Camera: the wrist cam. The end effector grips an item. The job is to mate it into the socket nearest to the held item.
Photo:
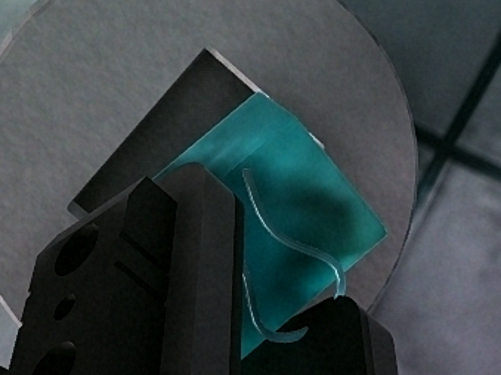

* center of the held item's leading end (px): (217, 203)
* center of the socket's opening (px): (197, 177)
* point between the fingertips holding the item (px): (230, 322)
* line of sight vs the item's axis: 27°
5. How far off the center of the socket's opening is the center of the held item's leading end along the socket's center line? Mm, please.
Hard to tell when looking along the axis: probably 6 to 23 mm. A side view would settle it.
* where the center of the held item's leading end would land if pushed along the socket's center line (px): (205, 189)
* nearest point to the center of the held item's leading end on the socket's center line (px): (208, 190)
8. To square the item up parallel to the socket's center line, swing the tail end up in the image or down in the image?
up
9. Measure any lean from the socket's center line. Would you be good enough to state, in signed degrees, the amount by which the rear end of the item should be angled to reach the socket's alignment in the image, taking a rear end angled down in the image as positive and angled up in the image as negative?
-7°
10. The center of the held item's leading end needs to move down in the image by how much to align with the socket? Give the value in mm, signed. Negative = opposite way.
-2
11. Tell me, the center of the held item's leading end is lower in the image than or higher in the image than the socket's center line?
lower
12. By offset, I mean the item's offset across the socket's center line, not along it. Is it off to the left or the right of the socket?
right
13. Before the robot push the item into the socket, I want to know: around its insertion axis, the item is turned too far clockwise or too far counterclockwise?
Too far clockwise
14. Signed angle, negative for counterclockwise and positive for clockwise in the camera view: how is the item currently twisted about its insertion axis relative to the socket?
10°
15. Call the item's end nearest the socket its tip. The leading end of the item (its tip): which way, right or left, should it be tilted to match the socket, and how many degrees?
Right, 7°
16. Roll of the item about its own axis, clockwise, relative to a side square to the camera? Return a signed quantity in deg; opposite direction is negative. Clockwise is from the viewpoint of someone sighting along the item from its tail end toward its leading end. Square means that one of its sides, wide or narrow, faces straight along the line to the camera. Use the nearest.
3
